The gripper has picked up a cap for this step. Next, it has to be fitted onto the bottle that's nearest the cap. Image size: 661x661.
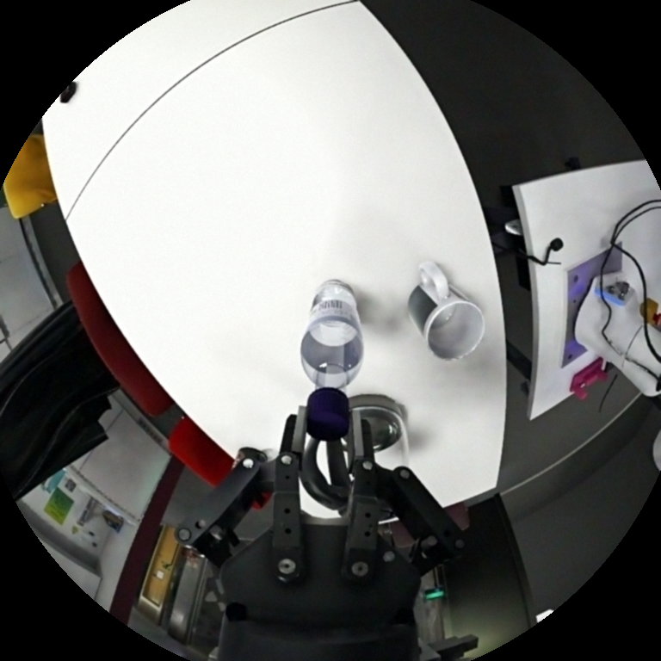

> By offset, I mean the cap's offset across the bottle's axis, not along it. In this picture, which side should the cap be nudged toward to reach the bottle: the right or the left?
It should be nudged toward the right.
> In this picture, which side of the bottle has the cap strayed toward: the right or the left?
It has strayed toward the left.
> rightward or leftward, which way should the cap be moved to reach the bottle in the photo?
rightward
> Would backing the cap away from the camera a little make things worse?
No
